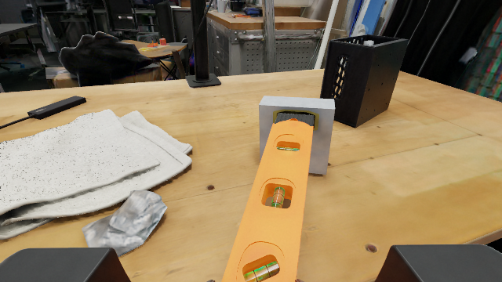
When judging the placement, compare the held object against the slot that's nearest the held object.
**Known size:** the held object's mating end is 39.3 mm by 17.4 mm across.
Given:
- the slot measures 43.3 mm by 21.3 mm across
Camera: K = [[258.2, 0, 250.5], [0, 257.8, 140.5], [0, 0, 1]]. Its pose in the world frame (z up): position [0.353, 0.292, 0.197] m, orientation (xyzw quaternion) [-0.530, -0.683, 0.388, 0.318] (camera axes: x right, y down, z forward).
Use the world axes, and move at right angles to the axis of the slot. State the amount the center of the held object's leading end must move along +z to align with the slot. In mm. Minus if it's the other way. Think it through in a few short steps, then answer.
Move right ≈ 0.3 mm, along [0.00, 1.00, -0.09]
Move farther from the camera ≈ 6.0 mm, along [0.00, -0.09, -1.00]
z: 0.3 × -0.09 + 6.0 × -1.0 = -6.0 mm
Answer: -6.0

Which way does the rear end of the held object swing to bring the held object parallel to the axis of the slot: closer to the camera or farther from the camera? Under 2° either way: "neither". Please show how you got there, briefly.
Leading end at (295, 116)
50 mm back along its center line: (289, 145)
If it were straight, that would be at (291, 137)
The difference has a component of 7.7 px farther from the camera
At about 0.91 px/mm, that's 7.7 / 0.91 = 8.5 mm
Its rear end leans asin(8.5 / 50) = 10° that way, so its leading end points closer to the camera
Answer: Closer

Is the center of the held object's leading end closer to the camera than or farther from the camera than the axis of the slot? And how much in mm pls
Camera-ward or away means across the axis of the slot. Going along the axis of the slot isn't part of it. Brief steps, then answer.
Leading end at (295, 116), slot at (295, 120)
Gap along the axis ≈ 3.9 mm
Pushed straight in, it lands at (296, 115)
Its miss has a component of 4.9 px closer to the camera
Scale that way ≈ 0.81 px/mm
Offset = 4.9 / 0.81 = 6.0 mm
Answer: 6.0 mm closer

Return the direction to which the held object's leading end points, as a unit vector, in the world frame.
[-0.99, 0.01, 0.17]

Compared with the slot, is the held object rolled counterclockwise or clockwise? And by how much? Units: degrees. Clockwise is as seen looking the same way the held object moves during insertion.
0°

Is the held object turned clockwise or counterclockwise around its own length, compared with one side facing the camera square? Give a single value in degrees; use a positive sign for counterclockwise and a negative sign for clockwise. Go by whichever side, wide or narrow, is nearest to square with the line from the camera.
+9

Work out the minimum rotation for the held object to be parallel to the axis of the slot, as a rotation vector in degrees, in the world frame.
[0, -10, 1]

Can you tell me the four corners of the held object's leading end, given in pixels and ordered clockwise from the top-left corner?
(278, 112), (314, 114), (313, 121), (278, 118)

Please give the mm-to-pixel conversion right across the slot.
0.9

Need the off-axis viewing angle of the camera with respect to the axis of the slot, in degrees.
25
